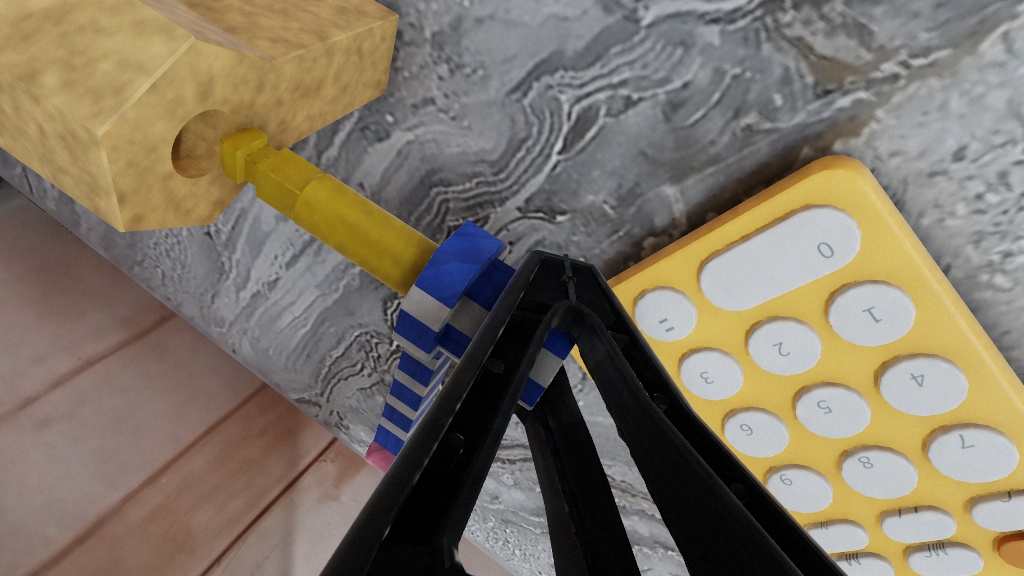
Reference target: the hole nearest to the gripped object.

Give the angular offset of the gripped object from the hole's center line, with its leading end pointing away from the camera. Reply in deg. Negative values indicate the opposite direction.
-1

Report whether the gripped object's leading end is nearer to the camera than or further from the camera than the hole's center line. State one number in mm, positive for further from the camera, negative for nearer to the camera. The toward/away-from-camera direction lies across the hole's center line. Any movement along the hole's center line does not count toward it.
6.2

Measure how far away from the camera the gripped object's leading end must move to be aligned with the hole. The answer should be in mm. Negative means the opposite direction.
-6.2

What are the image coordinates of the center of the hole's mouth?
[204, 144]

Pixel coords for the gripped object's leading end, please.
[231, 145]

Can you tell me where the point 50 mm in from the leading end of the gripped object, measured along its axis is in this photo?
[434, 279]

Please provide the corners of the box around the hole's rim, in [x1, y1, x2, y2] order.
[171, 109, 235, 178]

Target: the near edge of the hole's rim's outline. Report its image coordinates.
[180, 129]

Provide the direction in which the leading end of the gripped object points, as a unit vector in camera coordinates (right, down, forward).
[-0.83, -0.54, 0.11]

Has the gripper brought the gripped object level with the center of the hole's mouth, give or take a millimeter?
yes

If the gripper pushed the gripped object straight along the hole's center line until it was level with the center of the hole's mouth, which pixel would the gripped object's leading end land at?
[230, 145]
